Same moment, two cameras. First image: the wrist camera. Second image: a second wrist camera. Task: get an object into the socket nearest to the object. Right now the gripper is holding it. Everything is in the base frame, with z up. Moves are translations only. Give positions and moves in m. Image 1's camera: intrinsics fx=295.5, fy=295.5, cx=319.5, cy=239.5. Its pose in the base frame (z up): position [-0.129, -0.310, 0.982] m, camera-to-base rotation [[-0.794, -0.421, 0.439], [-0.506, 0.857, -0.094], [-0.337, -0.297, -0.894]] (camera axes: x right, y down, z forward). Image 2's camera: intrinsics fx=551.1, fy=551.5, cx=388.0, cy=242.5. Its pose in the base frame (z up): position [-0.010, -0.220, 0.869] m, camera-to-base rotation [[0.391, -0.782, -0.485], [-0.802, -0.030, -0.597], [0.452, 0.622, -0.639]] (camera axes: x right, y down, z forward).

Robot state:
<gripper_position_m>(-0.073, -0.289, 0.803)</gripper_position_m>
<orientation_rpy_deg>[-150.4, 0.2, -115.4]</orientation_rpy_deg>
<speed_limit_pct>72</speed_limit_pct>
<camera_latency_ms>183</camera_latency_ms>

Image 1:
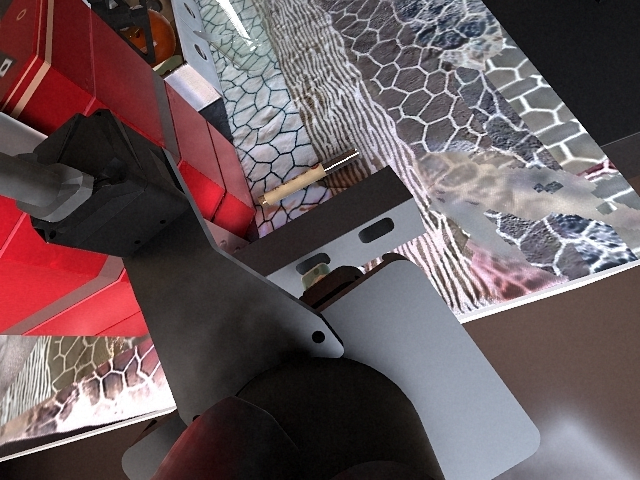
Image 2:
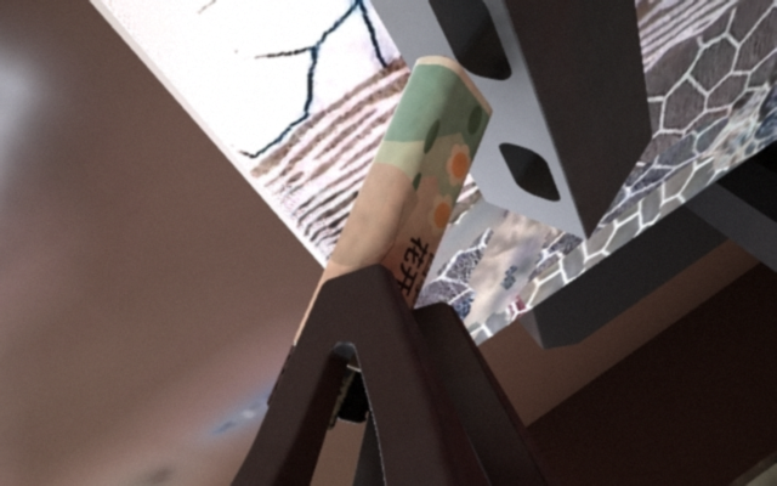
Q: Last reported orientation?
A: [-150.4, 0.2, -115.4]

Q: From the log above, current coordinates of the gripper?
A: (-0.073, -0.289, 0.803)

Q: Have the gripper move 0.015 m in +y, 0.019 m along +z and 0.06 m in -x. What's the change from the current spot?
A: (-0.060, 0.015, 0.019)
